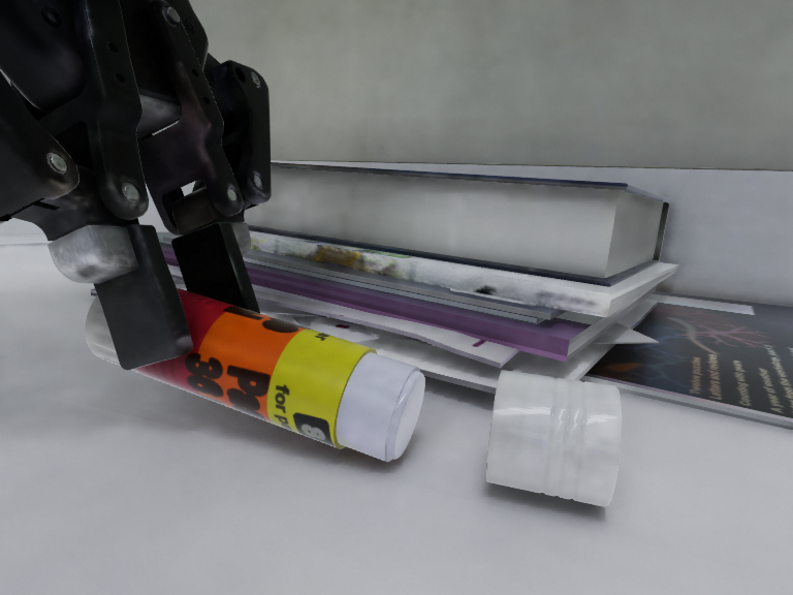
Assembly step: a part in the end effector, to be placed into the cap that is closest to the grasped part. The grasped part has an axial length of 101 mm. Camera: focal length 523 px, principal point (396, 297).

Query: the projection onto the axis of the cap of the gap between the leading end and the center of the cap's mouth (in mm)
22.6 mm

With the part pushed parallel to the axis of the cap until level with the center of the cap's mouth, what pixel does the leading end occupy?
(493, 431)

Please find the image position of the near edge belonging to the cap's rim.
(491, 423)

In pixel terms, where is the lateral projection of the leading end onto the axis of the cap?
(411, 410)

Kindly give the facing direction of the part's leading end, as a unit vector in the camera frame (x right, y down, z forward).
[0.92, 0.26, -0.28]

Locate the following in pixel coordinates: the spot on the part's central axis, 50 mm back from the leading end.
(255, 363)

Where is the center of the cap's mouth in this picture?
(494, 424)

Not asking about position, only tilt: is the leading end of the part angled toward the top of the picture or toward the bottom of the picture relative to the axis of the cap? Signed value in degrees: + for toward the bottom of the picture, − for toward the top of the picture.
8

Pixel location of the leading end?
(410, 416)
